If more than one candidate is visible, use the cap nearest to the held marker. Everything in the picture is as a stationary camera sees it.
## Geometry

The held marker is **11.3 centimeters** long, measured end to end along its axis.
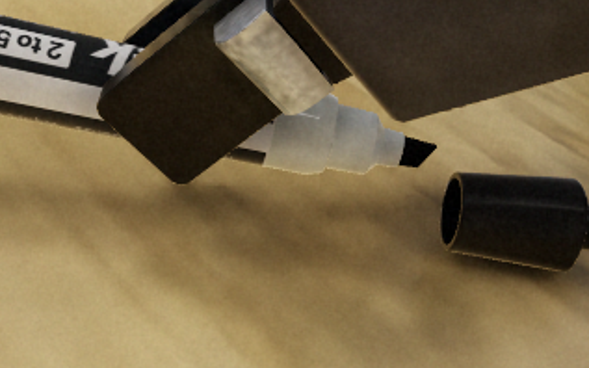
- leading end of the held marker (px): [434, 153]
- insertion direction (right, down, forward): [0.99, 0.12, 0.11]

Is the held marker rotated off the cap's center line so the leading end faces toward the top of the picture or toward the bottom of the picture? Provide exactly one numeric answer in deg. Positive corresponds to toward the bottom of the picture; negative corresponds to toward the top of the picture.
5

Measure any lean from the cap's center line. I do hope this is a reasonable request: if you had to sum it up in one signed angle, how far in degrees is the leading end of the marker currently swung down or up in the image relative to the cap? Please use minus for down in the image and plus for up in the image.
-5°
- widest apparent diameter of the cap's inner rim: 68 px
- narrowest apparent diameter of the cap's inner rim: 18 px
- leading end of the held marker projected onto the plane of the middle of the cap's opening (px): [457, 156]

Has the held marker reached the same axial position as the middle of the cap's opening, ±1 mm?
no
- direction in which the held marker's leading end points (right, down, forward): [0.97, 0.19, 0.13]

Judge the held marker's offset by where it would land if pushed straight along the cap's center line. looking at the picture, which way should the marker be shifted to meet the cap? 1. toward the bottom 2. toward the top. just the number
1
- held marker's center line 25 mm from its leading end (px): [307, 126]
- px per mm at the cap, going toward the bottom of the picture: 5.2
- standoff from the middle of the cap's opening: 4.7 mm
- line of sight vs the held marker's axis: 75°
